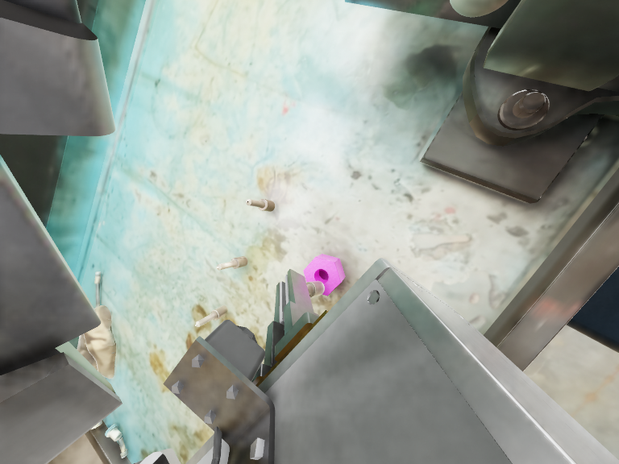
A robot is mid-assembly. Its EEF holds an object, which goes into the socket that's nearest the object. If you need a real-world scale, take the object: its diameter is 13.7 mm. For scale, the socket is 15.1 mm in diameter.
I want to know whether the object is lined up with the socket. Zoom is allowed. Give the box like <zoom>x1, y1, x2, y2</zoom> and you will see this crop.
<zoom>250, 230, 350, 330</zoom>
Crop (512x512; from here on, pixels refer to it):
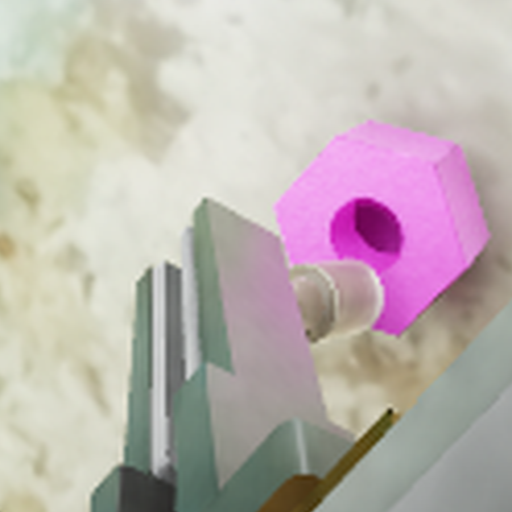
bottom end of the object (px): [351, 295]
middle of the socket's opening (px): [366, 236]
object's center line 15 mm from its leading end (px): [310, 302]
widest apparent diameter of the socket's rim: 79 px
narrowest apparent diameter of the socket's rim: 71 px
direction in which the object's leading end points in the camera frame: [0.53, 0.16, 0.83]
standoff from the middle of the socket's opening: 5.7 mm
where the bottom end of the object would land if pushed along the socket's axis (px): [360, 287]
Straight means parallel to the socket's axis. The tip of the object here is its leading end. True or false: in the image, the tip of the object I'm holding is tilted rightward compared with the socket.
True
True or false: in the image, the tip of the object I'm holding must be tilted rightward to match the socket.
False
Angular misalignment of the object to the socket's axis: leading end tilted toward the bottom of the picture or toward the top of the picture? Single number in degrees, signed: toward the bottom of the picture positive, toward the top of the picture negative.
11
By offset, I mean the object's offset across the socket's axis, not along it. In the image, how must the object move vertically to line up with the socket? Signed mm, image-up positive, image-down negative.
+10.2 mm
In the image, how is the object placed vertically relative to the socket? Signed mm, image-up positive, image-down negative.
-10.2 mm
